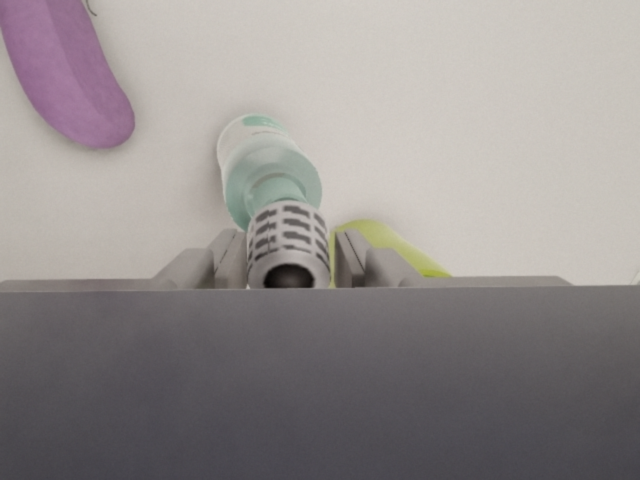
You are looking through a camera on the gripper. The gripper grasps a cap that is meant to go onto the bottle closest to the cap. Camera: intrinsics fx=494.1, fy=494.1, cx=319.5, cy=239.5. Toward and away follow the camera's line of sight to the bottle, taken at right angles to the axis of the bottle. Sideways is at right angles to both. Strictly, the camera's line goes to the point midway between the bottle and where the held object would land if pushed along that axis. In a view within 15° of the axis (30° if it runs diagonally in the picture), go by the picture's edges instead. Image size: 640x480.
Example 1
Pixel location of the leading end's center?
(288, 233)
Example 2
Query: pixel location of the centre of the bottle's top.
(285, 220)
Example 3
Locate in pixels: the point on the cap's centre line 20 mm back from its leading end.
(289, 274)
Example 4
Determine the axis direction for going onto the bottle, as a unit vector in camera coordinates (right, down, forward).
[-0.21, -0.38, 0.90]
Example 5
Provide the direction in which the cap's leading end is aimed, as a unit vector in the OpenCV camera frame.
[-0.05, -0.64, 0.77]
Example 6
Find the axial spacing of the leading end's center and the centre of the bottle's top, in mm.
12.0 mm
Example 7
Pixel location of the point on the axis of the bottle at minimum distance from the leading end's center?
(291, 232)
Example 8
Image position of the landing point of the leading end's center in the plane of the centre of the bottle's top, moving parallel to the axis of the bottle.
(283, 221)
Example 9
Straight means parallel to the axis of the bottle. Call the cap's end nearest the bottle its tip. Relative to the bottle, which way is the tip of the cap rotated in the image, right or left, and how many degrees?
Right, 14 degrees
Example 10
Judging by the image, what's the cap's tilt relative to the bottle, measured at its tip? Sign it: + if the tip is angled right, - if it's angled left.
14°
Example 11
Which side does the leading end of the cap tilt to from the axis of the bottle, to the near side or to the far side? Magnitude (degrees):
Near side, 13°
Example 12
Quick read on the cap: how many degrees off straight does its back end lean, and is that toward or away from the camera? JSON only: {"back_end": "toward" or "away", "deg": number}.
{"back_end": "away", "deg": 13}
